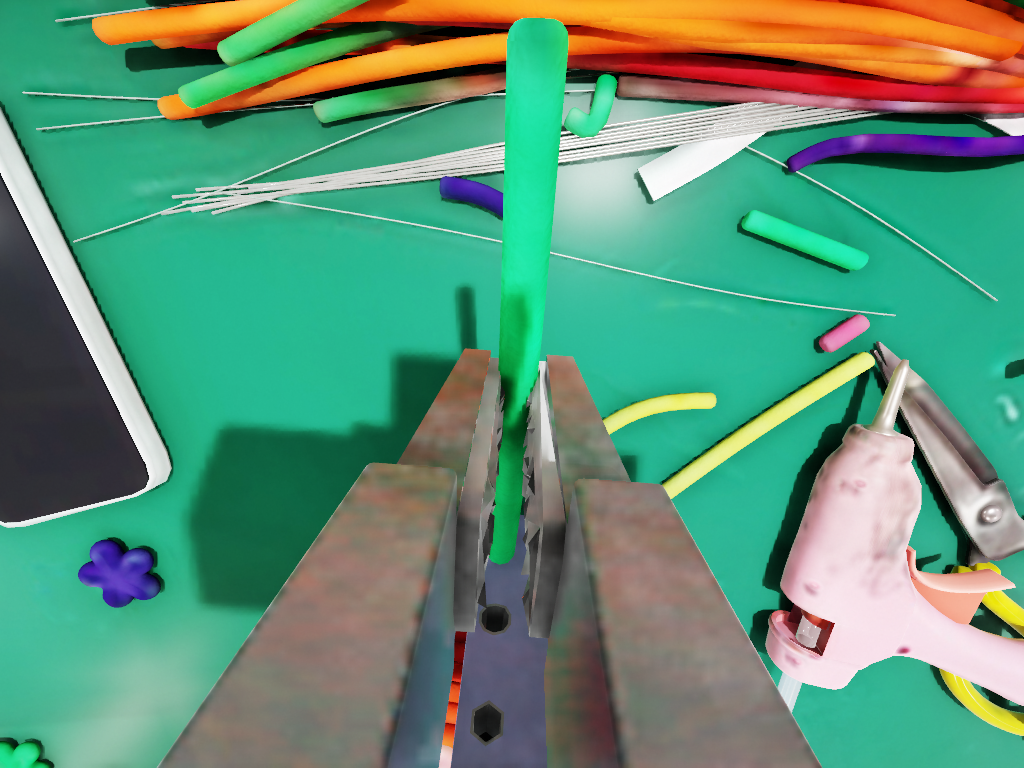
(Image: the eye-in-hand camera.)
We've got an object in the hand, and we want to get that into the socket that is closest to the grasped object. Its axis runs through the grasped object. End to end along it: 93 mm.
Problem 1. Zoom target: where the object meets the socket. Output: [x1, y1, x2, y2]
[370, 390, 620, 640]
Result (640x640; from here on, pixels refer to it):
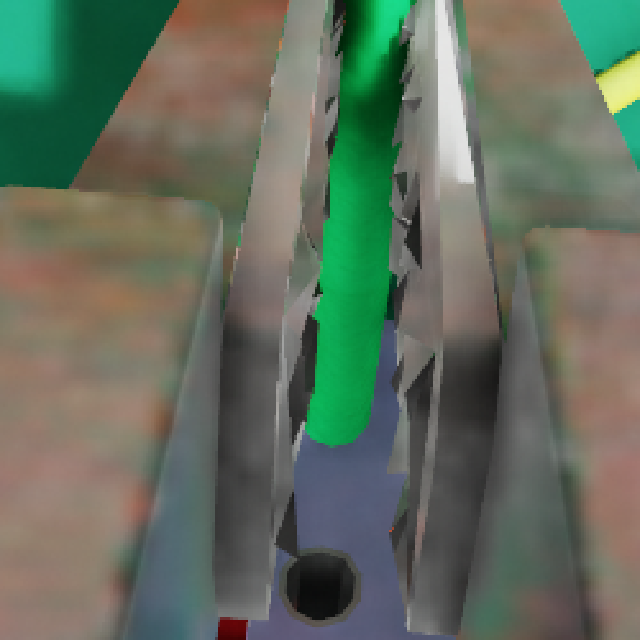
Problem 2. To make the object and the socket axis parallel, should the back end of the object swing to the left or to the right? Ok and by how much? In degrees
0.6 deg right
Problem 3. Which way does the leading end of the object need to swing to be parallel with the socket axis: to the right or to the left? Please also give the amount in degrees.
0.6 deg left
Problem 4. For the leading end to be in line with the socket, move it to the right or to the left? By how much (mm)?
0 mm
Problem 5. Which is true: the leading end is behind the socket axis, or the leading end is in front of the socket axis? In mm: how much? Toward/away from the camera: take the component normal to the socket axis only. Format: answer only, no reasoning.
2 mm in front
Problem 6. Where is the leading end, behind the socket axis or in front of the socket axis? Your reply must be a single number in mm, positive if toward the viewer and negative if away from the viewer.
2
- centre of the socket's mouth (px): (320, 584)
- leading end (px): (333, 421)
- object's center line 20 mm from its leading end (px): (344, 274)
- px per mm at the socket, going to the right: 9.2
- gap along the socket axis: 34 mm
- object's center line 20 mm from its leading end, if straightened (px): (347, 274)
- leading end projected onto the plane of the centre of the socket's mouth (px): (316, 605)
